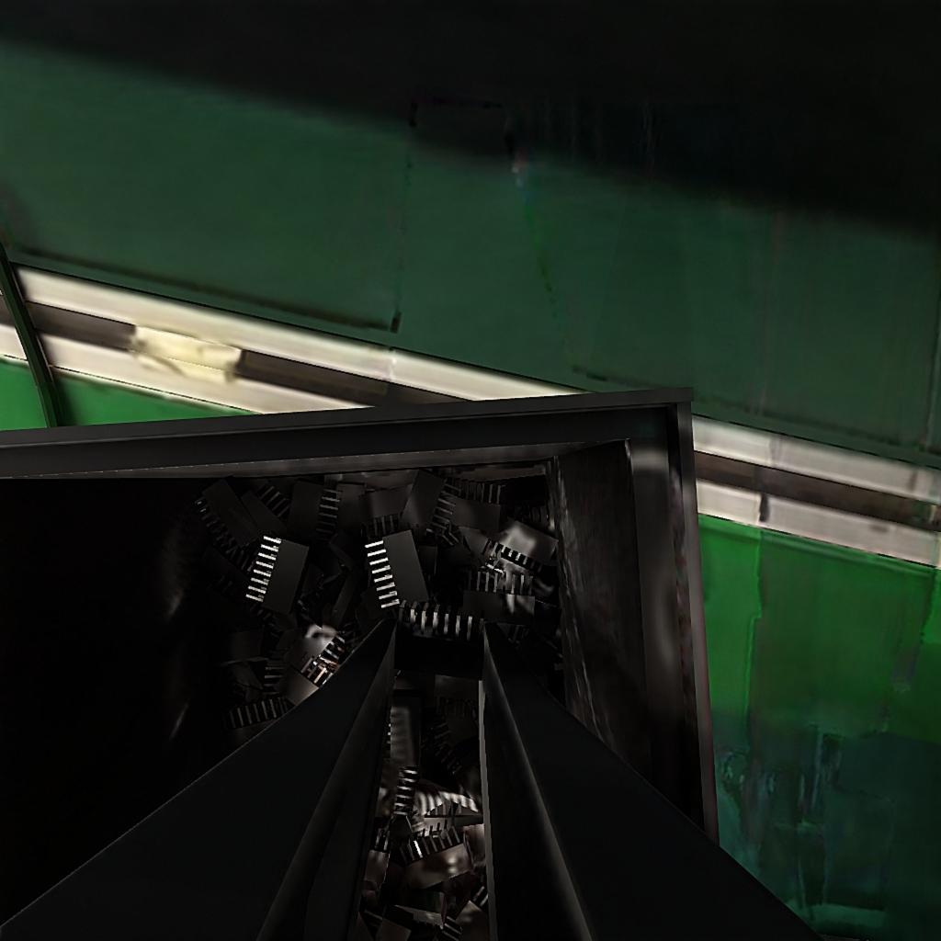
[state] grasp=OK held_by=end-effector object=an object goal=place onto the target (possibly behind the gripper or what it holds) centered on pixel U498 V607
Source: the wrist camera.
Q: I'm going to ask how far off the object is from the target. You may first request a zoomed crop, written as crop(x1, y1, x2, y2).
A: crop(290, 430, 600, 740)
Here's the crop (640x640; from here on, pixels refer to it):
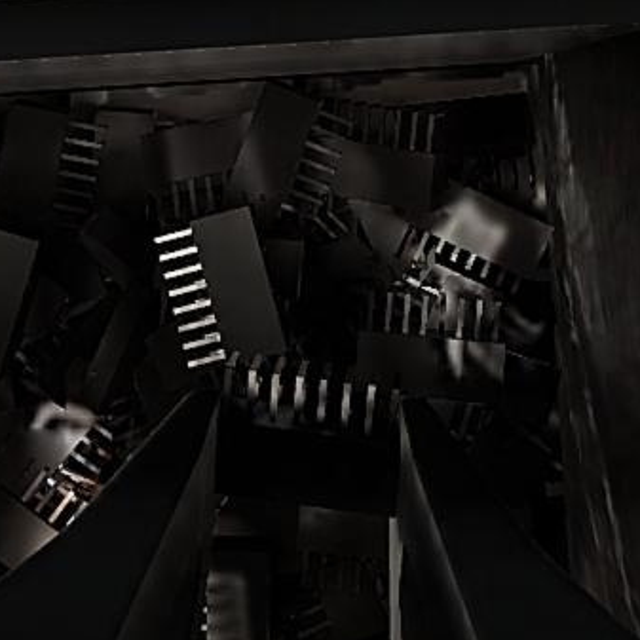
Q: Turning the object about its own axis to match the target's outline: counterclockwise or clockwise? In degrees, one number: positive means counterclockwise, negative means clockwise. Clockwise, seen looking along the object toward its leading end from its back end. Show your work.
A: Across its leading end, its midline runs from (220, 408) to (405, 433)
Matched to the target, that would run from (220, 410) to (405, 431)
So it's rolled about 1° clockwise
Answer: 1
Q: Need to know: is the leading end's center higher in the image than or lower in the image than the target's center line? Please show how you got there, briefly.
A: Leading end at (312, 420), target at (429, 367)
Gap along the axis ≈ 29.8 mm
Pushed straight on, it lands at (330, 350)
Its miss has a component of 16.3 px up in the image
Scale that way ≈ 7.17 px/mm
Offset = 16.3 / 7.17 = 2.3 mm
Answer: higher
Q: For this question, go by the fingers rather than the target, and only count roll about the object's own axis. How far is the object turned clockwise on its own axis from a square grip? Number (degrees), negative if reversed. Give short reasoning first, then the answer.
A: Across its leading end, its midline runs from (220, 408) to (405, 433)
Square in the fingers, that would run from (220, 410) to (405, 431)
So it's rolled about 1° clockwise
Answer: 1
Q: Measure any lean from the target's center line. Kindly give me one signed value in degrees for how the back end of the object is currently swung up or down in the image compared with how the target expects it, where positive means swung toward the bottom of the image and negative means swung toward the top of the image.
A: +10°
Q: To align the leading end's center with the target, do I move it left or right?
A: right
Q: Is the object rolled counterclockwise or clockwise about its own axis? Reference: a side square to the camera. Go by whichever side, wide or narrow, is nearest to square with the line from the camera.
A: counterclockwise
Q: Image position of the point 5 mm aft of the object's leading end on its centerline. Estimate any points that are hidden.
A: (305, 444)
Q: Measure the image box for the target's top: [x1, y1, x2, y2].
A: [353, 329, 506, 405]
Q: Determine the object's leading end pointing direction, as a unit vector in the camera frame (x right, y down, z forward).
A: [0.09, -0.17, 0.98]
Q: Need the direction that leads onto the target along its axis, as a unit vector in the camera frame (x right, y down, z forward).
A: [0.02, 0.01, 1.00]
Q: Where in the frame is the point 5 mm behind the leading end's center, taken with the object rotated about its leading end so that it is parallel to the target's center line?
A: (308, 436)
